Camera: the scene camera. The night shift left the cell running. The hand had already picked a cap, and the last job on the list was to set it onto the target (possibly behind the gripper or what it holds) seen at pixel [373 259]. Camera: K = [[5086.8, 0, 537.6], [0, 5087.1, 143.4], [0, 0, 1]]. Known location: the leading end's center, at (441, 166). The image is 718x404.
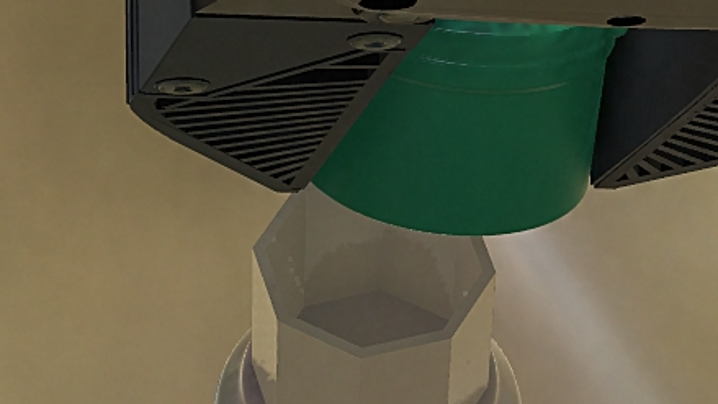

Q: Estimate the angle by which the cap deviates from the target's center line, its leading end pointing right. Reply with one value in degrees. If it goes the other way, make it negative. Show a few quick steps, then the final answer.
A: Leading end at (441, 166)
10 mm back along its center line: (452, 87)
If it were straight, that would be at (444, 110)
The difference has a component of 6.7 px right
At about 8.97 px/mm, that's 6.7 / 8.97 = 0.7 mm
Its tail end leans asin(0.7 / 10) = 4° that way, so its leading end points left
Final answer: -4
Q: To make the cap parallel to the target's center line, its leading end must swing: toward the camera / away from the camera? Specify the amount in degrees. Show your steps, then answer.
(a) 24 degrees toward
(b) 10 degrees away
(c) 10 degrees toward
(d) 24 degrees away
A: If it were straight, the cap would be seen about 38° from end-on
It's seen about 62° from end-on
Its tail end leans 62 - 38 = 24° away from the camera, so its leading end points toward the camera
Final answer: d
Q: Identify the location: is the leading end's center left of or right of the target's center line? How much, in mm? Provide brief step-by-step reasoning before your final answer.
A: Leading end at (441, 166), target at (373, 259)
Gap along the axis ≈ 15.4 mm
Pushed straight on, it lands at (437, 248)
Its miss has a component of 62.8 px right
Scale that way ≈ 8.7 px/mm
Offset = 62.8 / 8.7 = 7.2 mm
Final answer: 7.2 mm right
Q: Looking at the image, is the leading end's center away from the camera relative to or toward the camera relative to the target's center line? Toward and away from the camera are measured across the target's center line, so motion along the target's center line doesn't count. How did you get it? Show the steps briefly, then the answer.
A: Leading end at (441, 166), target at (373, 259)
Gap along the axis ≈ 15.4 mm
Pushed straight on, it lands at (437, 248)
Its miss has a component of 14.3 px away from the camera
Scale that way ≈ 6.95 px/mm
Offset = 14.3 / 6.95 = 2.1 mm
Final answer: away
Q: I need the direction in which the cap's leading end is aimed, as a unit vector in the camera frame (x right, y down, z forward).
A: [-0.13, 0.88, 0.46]
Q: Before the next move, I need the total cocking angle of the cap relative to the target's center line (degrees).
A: 24
